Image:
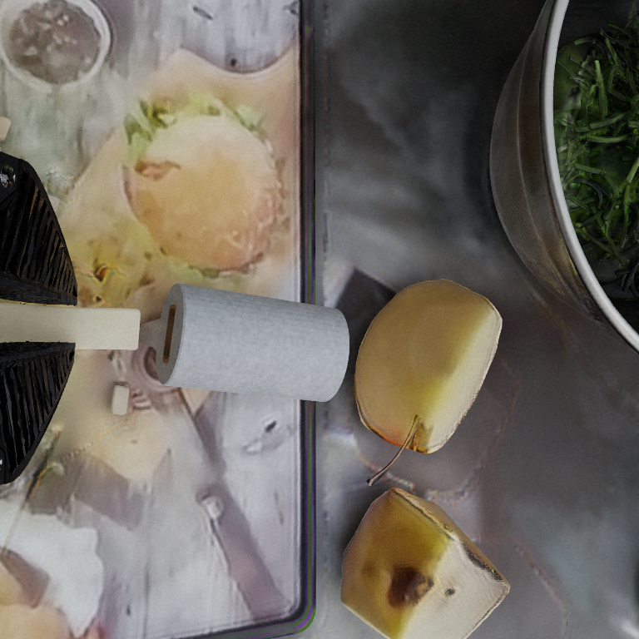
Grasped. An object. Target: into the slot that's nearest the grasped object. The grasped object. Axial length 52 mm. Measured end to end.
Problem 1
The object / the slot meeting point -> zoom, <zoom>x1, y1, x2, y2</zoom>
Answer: <zoom>0, 190, 240, 430</zoom>
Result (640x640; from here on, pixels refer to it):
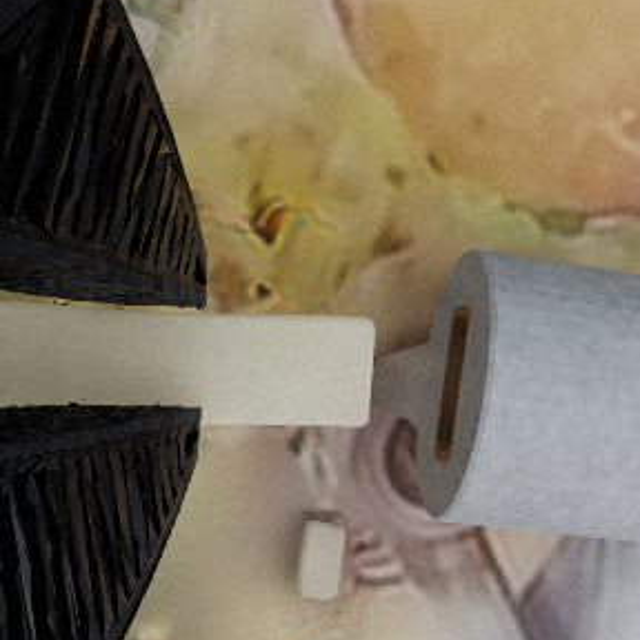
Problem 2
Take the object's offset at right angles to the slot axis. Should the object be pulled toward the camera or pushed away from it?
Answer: pushed
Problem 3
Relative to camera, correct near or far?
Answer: Far
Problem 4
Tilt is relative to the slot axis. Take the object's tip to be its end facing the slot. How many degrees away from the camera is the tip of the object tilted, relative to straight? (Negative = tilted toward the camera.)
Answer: -2°
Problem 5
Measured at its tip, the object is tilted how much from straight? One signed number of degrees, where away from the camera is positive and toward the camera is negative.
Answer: -2°
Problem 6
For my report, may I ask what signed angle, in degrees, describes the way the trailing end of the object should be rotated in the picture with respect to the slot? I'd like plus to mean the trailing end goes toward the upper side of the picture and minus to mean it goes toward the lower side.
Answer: +6°
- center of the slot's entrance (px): (451, 383)
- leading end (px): (372, 372)
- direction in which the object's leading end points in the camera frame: [0.92, 0.04, 0.38]
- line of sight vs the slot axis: 77°
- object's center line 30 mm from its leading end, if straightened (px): (69, 332)
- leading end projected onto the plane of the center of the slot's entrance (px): (456, 383)
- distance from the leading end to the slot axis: 2 mm
